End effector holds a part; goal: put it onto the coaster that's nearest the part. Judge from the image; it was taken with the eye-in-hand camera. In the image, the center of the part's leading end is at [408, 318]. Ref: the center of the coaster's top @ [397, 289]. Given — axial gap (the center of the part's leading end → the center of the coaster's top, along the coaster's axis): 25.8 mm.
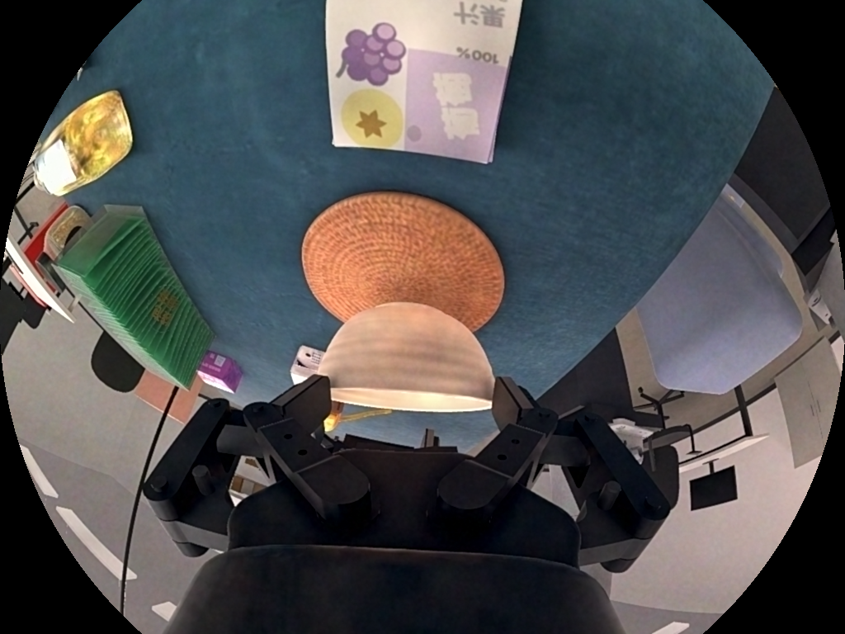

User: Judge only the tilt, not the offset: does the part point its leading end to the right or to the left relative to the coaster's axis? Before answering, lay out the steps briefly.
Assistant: Leading end at [408, 318]
50 mm back along its center line: [402, 391]
If it were straight, that would be at [394, 385]
The difference has a component of 9.9 px to the right
At about 1.65 px/mm, that's 9.9 / 1.65 = 6.0 mm
Its tail end leans asin(6.0 / 50) = 7° that way, so its leading end points to the left
Answer: left
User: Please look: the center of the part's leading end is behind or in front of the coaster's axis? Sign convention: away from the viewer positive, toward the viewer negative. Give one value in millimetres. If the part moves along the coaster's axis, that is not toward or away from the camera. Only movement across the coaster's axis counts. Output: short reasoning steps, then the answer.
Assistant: Leading end at [408, 318], coaster at [397, 289]
Gap along the axis ≈ 25.8 mm
Pushed straight on, it lands at [414, 290]
Its miss has a component of 3.4 px toward the viewer
Scale that way ≈ 0.89 px/mm
Offset = 3.4 / 0.89 = 3.8 mm
Answer: -3.8
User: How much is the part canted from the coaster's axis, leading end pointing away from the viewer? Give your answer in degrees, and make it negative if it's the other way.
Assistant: -13
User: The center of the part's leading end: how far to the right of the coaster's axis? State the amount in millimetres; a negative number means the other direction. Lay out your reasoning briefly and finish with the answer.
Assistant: Leading end at [408, 318], coaster at [397, 289]
Gap along the axis ≈ 25.8 mm
Pushed straight on, it lands at [414, 290]
Its miss has a component of 17.1 px to the right
Scale that way ≈ 1.36 px/mm
Offset = 17.1 / 1.36 = 12.6 mm
Answer: 12.6
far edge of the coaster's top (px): [386, 341]
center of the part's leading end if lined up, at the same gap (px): [389, 317]
